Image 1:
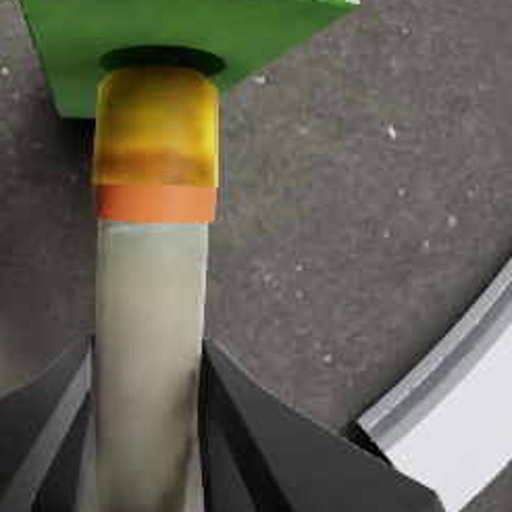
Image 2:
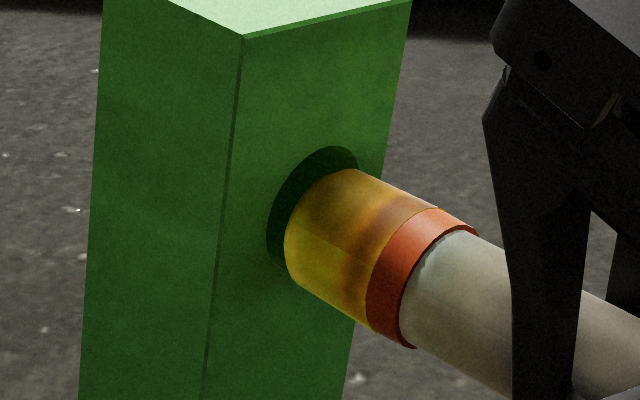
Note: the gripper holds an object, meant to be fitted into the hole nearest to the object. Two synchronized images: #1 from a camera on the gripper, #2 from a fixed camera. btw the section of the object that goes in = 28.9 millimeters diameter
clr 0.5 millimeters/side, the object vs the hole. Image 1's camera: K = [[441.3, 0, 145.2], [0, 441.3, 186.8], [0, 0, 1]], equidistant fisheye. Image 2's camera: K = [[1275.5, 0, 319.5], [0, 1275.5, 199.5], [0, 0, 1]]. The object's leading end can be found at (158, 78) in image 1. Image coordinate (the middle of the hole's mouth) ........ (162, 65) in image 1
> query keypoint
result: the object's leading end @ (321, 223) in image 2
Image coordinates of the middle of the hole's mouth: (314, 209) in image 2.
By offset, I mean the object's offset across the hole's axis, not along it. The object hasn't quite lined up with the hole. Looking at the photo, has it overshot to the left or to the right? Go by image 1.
It has overshot to the left.
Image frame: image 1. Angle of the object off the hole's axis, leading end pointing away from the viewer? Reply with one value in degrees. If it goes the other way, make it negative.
1
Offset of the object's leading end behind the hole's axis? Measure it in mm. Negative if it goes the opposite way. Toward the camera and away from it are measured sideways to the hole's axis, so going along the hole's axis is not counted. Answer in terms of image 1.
2
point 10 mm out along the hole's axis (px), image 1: (160, 106)
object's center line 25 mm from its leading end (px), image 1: (154, 184)
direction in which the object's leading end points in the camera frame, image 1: [0.04, -1.00, 0.01]
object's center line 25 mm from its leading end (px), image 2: (409, 271)
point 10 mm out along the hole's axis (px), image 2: (348, 227)
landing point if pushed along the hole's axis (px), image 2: (311, 217)
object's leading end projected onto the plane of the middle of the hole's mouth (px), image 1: (158, 67)
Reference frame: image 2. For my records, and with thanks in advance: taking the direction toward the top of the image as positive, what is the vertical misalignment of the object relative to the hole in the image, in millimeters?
-2 mm
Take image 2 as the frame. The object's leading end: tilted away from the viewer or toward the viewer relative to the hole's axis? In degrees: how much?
away, 1 degree
